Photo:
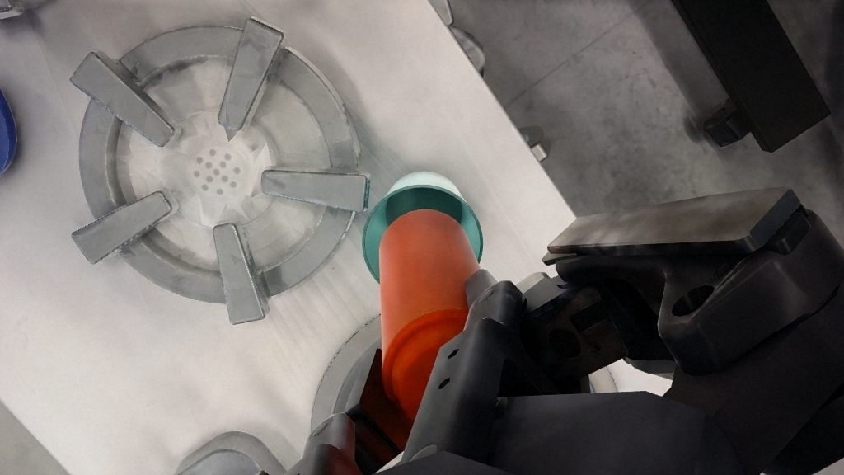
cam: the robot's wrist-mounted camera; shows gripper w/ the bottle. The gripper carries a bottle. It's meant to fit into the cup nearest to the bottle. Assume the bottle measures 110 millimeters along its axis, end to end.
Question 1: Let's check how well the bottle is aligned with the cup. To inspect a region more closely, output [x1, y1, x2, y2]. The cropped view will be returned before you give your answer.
[320, 130, 550, 360]
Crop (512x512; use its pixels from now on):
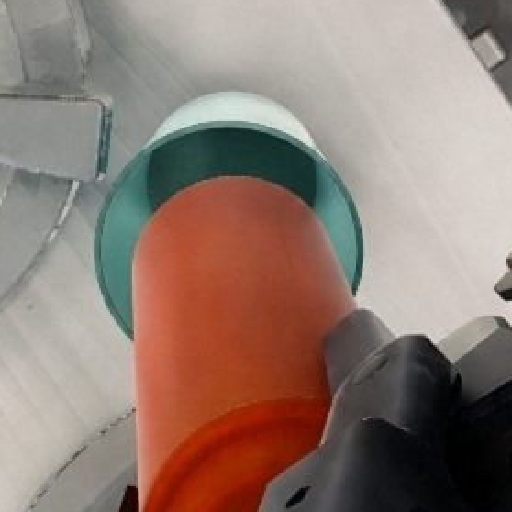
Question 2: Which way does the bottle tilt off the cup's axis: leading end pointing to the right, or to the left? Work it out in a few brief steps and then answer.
Leading end at (232, 269)
50 mm back along its center line: (262, 405)
If it were straight, that would be at (229, 363)
The difference has a component of 32.8 px to the right
At about 7.43 px/mm, that's 32.8 / 7.43 = 4.4 mm
Its rear end leans asin(4.4 / 50) = 5° that way, so its leading end points to the left
Final answer: Left
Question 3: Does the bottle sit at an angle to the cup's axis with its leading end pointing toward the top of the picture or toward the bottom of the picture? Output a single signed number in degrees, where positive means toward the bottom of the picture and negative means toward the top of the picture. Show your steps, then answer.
Leading end at (232, 269)
50 mm back along its center line: (262, 405)
If it were straight, that would be at (229, 363)
The difference has a component of 42.6 px toward the bottom of the picture
At about 7.05 px/mm, that's 42.6 / 7.05 = 6.0 mm
Its rear end leans asin(6.0 / 50) = 7° that way, so its leading end points toward the top of the picture
Final answer: -7
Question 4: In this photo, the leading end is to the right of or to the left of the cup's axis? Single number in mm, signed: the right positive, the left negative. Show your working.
Leading end at (232, 269), cup at (228, 254)
Gap along the axis ≈ 11.0 mm
Pushed straight in, it lands at (233, 253)
Its miss has a component of 4.7 px to the right
Scale that way ≈ 5.72 px/mm
Offset = 4.7 / 5.72 = 0.8 mm
Final answer: 0.8
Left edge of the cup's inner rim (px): (99, 254)
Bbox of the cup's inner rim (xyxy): [101, 128, 356, 376]
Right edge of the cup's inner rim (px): (357, 254)
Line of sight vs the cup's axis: 14°
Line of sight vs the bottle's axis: 22°
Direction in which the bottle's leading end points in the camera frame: [-0.08, -0.35, 0.93]
